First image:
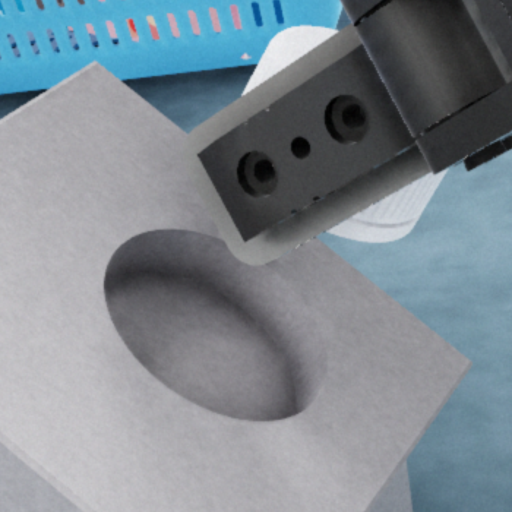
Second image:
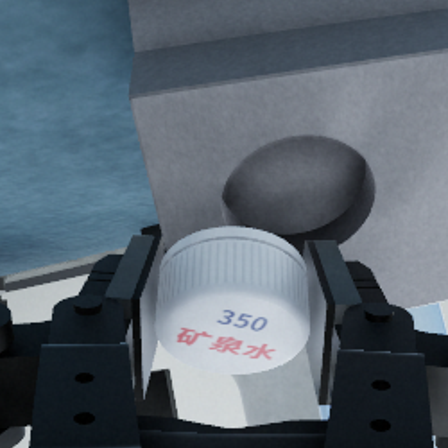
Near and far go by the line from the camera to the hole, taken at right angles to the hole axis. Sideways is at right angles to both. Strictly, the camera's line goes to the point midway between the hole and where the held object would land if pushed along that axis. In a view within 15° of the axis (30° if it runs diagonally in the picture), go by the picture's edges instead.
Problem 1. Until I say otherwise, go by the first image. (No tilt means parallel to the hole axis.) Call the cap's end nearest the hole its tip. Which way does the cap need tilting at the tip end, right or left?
Left
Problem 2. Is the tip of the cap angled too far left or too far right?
Too far right
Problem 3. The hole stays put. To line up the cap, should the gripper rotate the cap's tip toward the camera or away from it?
Rotate the tip 6.4° away from the camera.
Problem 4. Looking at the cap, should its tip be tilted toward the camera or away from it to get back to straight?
away
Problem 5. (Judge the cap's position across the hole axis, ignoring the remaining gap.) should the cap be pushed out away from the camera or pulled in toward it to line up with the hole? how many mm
pulled in toward the camera, 18 mm
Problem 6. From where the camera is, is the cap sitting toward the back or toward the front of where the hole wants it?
back
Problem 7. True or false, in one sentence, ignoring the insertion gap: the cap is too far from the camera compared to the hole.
True, it is too far from the camera.
